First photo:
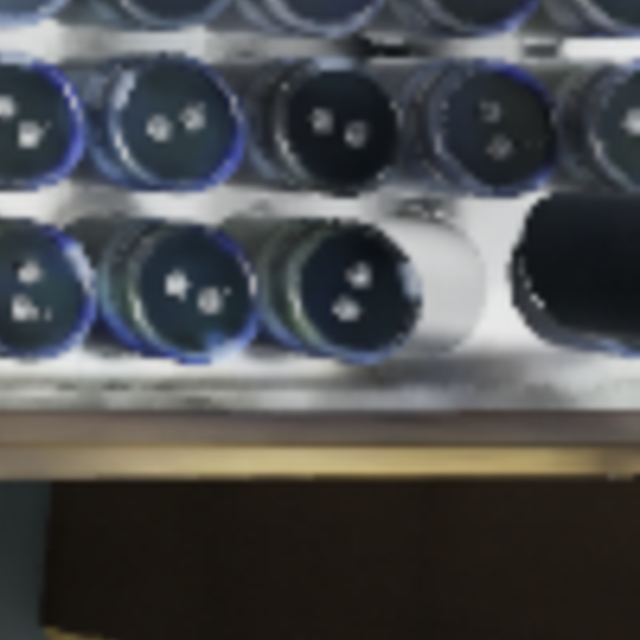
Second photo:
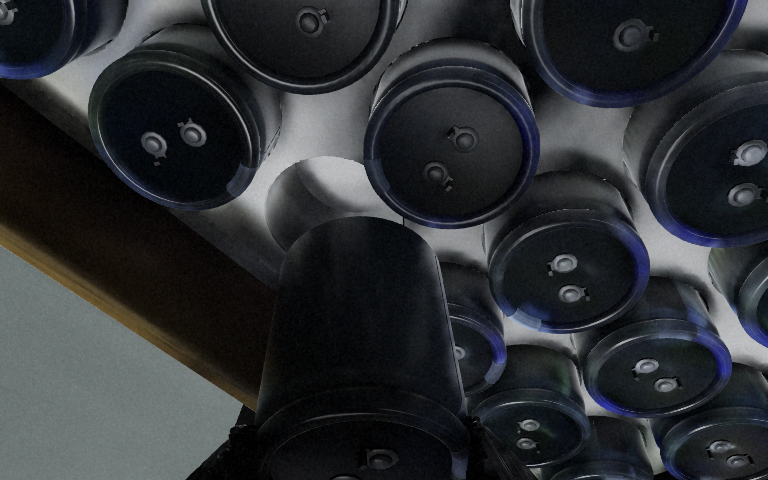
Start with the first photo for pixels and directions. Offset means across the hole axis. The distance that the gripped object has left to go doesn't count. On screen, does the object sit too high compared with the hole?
Yes
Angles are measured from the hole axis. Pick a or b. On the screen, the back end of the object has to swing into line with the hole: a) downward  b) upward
a
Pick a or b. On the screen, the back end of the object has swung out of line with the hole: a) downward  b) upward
b
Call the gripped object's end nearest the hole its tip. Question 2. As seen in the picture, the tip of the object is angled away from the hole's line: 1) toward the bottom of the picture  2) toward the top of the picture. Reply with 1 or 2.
1
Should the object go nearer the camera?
Yes
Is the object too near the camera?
No
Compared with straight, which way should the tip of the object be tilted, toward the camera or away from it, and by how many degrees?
Away from the camera, 6°
